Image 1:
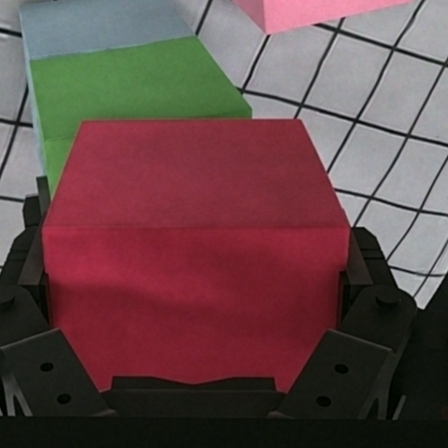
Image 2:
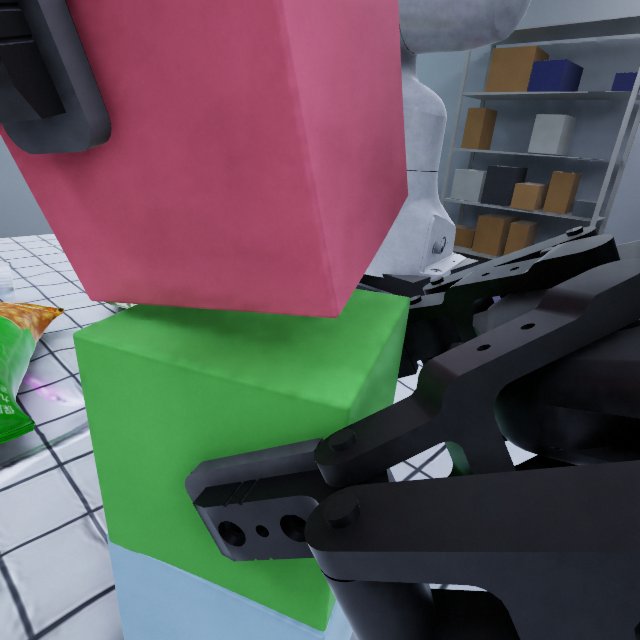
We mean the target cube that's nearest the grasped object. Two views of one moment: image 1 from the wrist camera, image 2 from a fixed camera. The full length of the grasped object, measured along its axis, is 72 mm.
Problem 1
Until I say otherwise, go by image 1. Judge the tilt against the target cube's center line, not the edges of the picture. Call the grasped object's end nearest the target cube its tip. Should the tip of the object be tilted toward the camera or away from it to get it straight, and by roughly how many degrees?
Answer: Toward the camera, 14°
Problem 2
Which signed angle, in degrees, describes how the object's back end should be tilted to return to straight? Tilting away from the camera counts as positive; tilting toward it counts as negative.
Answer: +14°
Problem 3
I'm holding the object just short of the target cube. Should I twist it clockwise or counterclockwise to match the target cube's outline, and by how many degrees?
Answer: Counterclockwise, 2 degrees.
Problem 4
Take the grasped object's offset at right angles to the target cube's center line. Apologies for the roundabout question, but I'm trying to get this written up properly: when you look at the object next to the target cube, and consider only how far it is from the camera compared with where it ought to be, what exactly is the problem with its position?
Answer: It's too close to the camera
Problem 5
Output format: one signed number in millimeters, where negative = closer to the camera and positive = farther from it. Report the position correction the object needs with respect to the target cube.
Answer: 3.4
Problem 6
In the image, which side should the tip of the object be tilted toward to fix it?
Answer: Left
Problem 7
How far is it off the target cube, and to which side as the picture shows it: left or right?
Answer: 10.1 mm to the right
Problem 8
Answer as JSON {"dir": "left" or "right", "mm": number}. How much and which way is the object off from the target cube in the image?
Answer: {"dir": "right", "mm": 10.1}
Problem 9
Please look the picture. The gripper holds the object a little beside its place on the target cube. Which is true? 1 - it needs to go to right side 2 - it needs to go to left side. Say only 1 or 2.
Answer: 2
